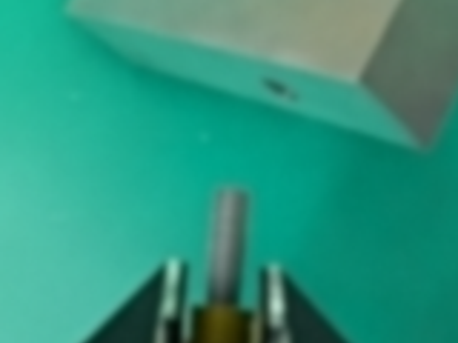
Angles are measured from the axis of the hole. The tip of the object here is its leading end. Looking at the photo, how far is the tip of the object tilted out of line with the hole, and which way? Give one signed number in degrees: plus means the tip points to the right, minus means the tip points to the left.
-23°
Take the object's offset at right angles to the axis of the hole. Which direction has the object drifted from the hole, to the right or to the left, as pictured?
It has drifted to the right.
